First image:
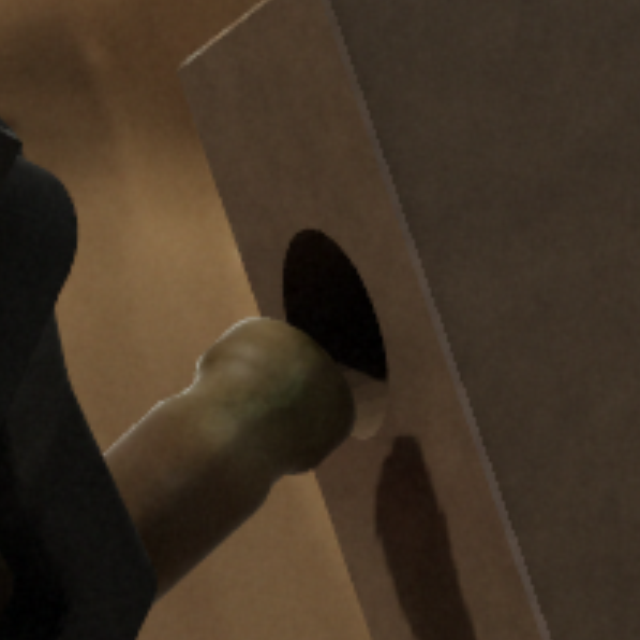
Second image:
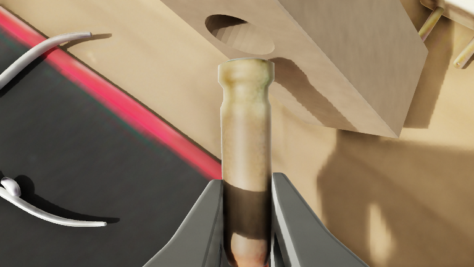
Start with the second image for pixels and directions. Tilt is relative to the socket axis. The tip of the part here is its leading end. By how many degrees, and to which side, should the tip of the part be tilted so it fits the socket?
26.1° to the right

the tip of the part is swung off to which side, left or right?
left

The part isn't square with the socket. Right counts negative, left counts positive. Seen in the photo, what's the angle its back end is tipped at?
-26.1°

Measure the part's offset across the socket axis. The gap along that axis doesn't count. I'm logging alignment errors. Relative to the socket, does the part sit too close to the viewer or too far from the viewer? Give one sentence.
It sits too close to the viewer.

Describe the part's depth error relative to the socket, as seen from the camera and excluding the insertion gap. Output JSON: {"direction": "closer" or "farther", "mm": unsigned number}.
{"direction": "closer", "mm": 0.8}

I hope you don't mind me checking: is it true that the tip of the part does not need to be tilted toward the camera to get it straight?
Yes

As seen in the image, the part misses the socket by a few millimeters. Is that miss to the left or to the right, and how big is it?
To the right, 4.3 mm

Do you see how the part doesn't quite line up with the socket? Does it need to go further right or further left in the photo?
It needs to go further left.
